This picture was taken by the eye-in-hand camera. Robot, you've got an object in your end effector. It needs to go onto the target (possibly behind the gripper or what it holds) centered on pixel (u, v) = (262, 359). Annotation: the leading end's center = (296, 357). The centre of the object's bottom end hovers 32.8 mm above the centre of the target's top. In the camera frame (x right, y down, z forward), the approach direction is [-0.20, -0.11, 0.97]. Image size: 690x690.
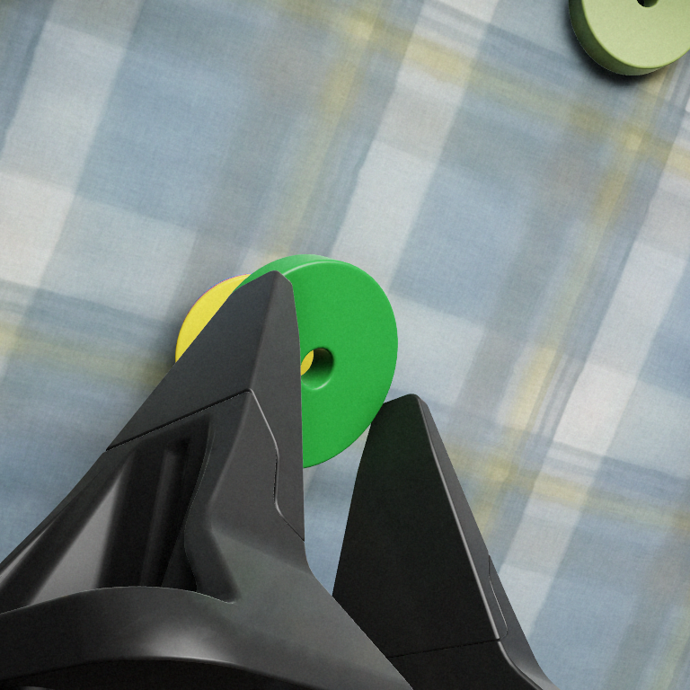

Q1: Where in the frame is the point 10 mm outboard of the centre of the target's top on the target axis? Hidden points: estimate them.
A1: (265, 364)

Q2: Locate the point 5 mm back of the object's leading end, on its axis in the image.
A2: (310, 364)

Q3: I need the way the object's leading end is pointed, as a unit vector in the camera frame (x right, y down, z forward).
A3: [-0.61, -0.26, 0.75]

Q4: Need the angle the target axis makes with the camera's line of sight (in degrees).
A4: 9

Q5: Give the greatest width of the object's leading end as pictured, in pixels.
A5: 210

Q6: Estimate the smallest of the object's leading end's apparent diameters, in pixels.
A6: 165

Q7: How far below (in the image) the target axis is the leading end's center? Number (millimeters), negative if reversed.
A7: -5

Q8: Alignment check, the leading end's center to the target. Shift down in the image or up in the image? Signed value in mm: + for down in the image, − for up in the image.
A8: 5

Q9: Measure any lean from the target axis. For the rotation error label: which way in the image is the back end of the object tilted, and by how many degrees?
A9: Right, 26°

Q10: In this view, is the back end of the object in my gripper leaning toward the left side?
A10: No

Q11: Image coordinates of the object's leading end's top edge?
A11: (305, 253)

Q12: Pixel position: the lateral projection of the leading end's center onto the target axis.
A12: (275, 380)

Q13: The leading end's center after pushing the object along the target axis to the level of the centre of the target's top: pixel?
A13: (279, 340)

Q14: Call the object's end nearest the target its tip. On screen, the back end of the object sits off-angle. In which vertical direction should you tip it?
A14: Up

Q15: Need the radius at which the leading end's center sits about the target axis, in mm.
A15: 6
